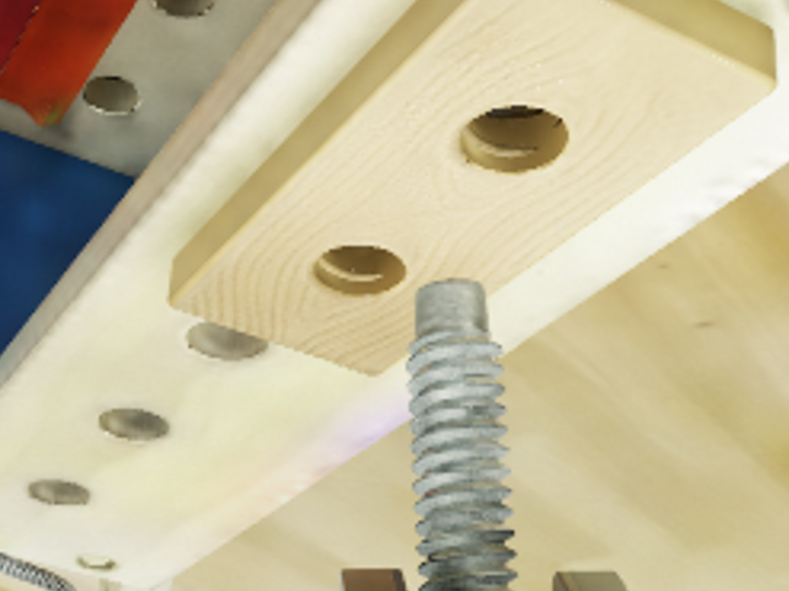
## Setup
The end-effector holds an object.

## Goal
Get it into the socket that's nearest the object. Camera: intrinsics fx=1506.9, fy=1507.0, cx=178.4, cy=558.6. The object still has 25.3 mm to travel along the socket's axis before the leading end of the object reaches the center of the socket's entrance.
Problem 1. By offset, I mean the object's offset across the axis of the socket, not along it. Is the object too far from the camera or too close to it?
Too close to the camera, by 5.7 mm.
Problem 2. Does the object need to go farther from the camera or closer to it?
Farther from the camera, by 5.7 mm.
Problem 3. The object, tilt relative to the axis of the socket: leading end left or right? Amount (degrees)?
left, 5 degrees
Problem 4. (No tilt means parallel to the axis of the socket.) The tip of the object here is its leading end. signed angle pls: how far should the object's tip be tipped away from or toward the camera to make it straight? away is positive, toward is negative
+13°
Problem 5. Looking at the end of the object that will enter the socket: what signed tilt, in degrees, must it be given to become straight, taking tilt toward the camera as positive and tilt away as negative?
-13°
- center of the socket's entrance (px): (514, 141)
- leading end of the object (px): (449, 288)
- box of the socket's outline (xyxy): [460, 107, 569, 174]
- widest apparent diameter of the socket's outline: 109 px
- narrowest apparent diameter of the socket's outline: 67 px
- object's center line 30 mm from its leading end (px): (465, 536)
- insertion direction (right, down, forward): [0.09, -0.92, 0.37]
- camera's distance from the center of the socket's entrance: 20.4 cm
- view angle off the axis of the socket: 53 degrees
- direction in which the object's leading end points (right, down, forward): [-0.03, -0.98, 0.17]
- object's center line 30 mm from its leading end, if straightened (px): (441, 519)
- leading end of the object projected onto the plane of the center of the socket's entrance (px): (455, 114)
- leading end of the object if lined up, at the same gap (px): (511, 312)
